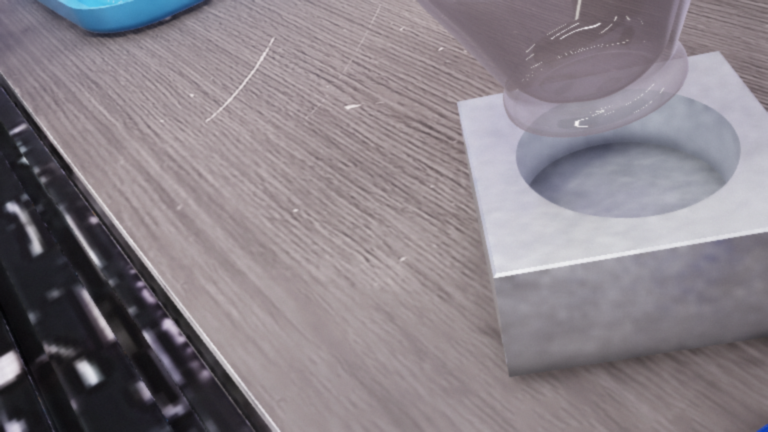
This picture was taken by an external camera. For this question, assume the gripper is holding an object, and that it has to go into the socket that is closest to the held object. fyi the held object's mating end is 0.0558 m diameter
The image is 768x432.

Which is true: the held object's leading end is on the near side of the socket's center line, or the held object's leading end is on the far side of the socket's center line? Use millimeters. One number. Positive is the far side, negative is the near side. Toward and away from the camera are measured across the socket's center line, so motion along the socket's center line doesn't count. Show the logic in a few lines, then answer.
Bottom at (593, 88), socket at (623, 147)
Gap along the axis ≈ 19.0 mm
Pushed straight in, it lands at (595, 143)
Its miss has a component of 4.7 px to the far side
Scale that way ≈ 2.05 px/mm
Offset = 4.7 / 2.05 = 2.3 mm
=> 2.3
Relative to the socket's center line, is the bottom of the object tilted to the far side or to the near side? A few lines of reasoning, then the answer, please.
If it were straight, the object would be seen about 58° from end-on
It's seen about 61° from end-on
Its upper end leans 61 - 58 = 3° to the far side, so its bottom points to the near side
=> Near side
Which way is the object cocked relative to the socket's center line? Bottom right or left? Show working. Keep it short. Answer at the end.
Bottom at (593, 88)
20 mm back along its center line: (578, 23)
If it were straight, that would be at (591, 23)
The difference has a component of 13.3 px left
At about 3.94 px/mm, that's 13.3 / 3.94 = 3.4 mm
Its upper end leans asin(3.4 / 20) = 10° that way, so its bottom points right
=> Right
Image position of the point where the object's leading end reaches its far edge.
(595, 47)
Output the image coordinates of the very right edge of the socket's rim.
(740, 142)
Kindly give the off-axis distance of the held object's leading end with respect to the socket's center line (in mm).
8.2
